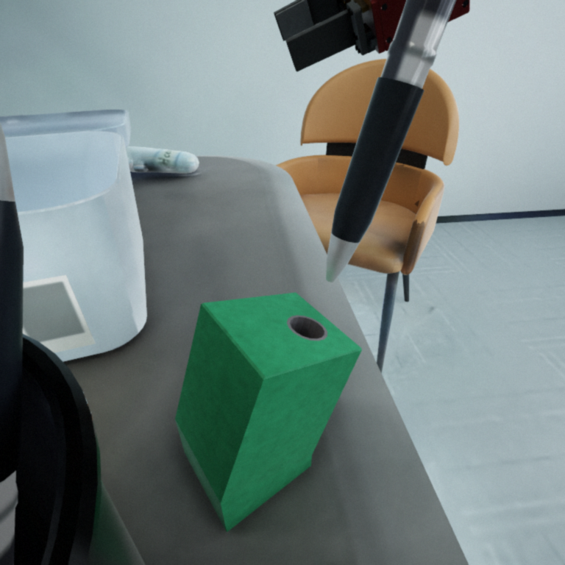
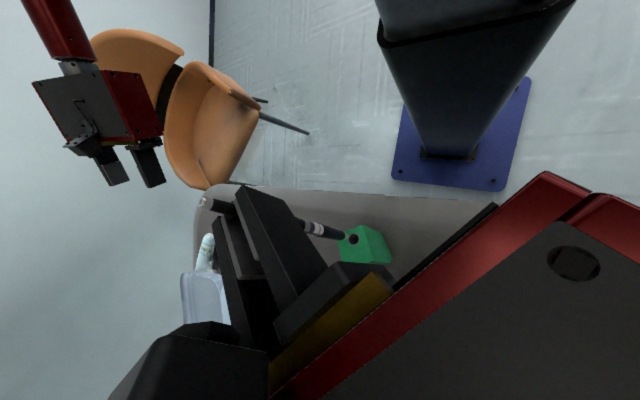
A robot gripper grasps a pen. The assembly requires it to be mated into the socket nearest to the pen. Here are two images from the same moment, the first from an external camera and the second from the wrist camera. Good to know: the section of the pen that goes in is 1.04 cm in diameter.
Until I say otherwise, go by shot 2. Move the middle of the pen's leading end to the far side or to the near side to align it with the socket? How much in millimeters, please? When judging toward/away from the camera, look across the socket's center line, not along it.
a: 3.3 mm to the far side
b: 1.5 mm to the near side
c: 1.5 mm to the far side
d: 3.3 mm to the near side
a
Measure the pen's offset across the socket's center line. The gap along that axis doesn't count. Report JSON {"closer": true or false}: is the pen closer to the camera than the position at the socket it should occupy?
{"closer": true}
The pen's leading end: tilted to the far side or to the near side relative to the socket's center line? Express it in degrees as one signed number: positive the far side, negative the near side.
1
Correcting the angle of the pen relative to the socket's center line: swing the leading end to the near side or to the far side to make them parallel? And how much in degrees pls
1 degree to the near side
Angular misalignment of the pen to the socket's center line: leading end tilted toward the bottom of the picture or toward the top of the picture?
Up
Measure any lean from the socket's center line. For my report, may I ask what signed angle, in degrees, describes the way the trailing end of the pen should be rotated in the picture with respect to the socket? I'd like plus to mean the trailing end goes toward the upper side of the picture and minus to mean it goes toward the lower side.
+2°
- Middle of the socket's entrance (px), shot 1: [307, 327]
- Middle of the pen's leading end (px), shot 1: [329, 280]
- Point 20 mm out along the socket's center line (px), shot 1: [328, 273]
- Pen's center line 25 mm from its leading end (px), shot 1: [359, 197]
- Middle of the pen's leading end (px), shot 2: [348, 237]
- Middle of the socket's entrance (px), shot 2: [353, 239]
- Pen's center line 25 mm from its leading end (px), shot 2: [335, 234]
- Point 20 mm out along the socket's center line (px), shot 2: [345, 236]
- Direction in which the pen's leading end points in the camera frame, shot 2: [0.56, 0.25, 0.79]
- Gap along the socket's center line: 19.3 mm
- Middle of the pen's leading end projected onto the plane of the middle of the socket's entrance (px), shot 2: [356, 239]
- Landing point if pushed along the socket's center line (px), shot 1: [309, 333]
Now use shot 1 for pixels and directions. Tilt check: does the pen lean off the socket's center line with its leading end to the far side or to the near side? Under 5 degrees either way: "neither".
neither
